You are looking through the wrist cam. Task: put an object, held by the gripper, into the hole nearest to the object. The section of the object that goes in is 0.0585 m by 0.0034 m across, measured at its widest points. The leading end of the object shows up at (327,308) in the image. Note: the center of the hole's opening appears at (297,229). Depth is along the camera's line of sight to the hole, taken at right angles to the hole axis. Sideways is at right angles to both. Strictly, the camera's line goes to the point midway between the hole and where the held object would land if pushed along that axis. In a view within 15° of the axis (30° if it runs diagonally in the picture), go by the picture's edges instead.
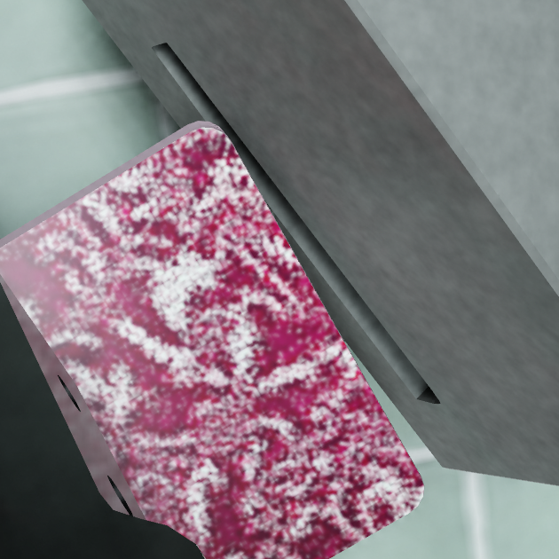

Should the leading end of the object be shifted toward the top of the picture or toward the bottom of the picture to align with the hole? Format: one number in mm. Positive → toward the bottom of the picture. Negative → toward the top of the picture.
-9.9

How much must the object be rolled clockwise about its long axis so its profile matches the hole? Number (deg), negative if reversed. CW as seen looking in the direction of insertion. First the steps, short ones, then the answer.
Across its leading end, its midline runs from (218,117) to (428,486)
Matched to the hole, that would run from (217,117) to (431,488)
So it's rolled about 2° clockwise
So: -2

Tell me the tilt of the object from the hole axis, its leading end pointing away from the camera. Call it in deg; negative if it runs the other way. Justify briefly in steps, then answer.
If it were straight, the object would be seen about 65° from end-on
It's seen about 79° from end-on
Its back end leans 79 - 65 = 14° further from the camera, so its leading end points nearer to the camera
So: -14

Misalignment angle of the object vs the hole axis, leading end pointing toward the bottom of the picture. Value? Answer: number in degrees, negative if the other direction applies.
+12
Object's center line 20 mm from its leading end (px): (194,390)
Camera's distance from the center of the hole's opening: 12.4 cm
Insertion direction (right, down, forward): [0.72, -0.64, 0.27]
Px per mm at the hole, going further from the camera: 3.6
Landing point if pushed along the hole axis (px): (352,284)
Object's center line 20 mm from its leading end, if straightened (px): (219,413)
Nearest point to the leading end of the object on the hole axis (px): (272,253)
